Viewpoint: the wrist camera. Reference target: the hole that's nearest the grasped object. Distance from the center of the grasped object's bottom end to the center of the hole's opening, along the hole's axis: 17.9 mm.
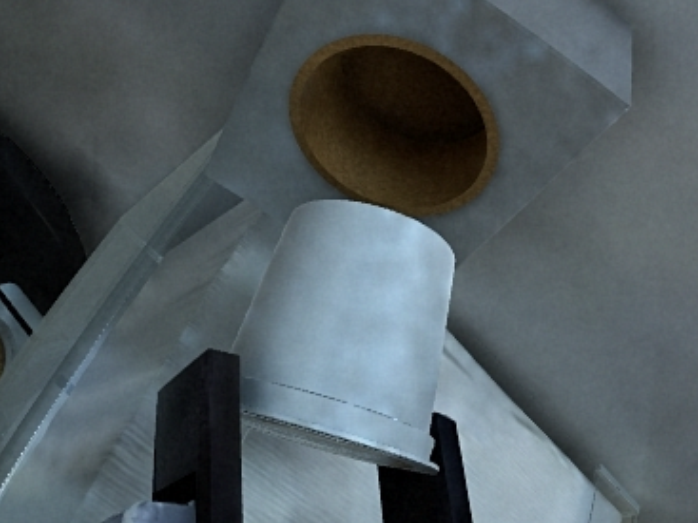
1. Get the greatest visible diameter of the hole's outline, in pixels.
197
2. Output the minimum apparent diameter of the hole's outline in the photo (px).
151
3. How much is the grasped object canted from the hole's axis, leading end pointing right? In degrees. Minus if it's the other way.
-9.3
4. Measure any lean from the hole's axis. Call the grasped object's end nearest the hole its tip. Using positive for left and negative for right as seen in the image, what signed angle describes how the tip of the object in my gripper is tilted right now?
9.3°
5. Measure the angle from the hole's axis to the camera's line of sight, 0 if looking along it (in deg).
39.3
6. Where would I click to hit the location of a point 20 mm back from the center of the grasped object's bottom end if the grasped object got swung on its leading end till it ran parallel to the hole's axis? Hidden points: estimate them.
(340, 307)
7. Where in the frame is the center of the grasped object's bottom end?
(372, 239)
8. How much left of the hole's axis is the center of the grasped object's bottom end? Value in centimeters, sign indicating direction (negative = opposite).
-0.7
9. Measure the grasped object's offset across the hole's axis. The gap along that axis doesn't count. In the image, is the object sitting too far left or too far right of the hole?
Right
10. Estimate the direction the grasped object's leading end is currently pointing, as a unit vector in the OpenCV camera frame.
[0.27, -0.91, 0.32]
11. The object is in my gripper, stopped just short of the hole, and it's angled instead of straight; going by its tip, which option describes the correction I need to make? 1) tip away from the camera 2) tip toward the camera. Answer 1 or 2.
1
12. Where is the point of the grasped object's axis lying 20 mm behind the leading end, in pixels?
(347, 325)
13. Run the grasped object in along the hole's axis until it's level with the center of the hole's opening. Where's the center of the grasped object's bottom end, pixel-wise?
(396, 187)
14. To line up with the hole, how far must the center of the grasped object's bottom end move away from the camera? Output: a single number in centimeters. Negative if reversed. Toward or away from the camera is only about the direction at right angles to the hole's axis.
-1.4
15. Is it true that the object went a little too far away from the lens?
Yes
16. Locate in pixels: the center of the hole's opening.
(390, 132)
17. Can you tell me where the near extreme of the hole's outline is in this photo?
(426, 57)
